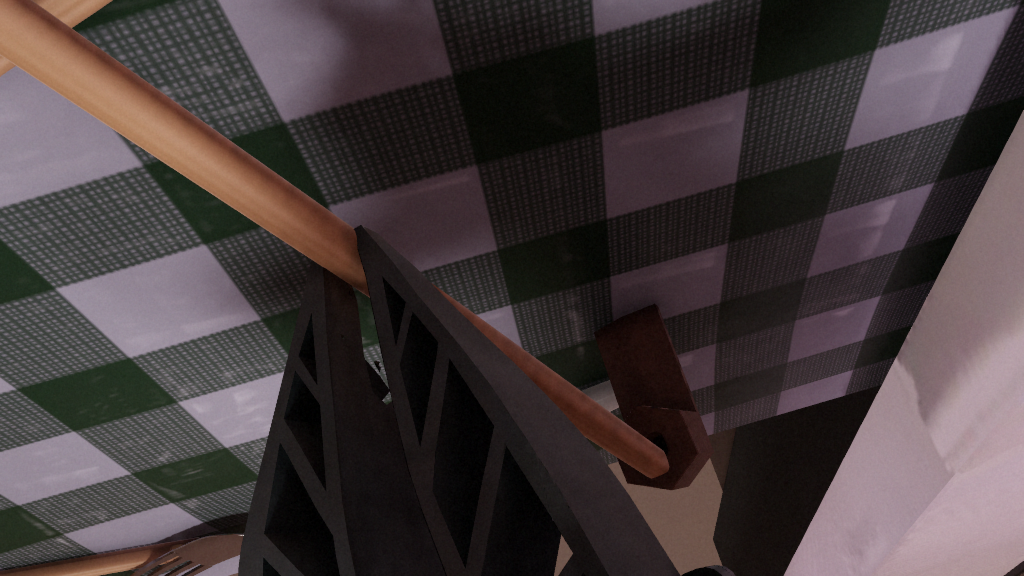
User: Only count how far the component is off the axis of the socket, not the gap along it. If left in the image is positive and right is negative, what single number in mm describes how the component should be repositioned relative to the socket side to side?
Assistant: +3.7 mm

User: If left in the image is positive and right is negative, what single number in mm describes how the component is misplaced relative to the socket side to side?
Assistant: -3.7 mm

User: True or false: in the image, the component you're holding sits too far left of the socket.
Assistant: False

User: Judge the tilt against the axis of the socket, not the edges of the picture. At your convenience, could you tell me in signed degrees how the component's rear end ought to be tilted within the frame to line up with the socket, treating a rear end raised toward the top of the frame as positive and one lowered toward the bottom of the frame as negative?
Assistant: -15.2°

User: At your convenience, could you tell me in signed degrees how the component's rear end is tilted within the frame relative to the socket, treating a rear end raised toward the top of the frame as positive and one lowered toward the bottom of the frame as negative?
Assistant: +15.2°

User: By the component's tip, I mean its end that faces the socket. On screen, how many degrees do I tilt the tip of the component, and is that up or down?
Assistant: 15.2°, up

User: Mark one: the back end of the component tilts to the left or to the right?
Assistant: left

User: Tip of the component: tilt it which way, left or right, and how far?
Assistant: 6.9° to the left

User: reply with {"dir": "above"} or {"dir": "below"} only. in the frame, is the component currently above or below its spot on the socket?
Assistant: {"dir": "below"}

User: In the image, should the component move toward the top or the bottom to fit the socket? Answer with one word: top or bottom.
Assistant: top

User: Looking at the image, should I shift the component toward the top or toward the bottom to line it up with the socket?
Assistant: Shift it toward the top of the image.
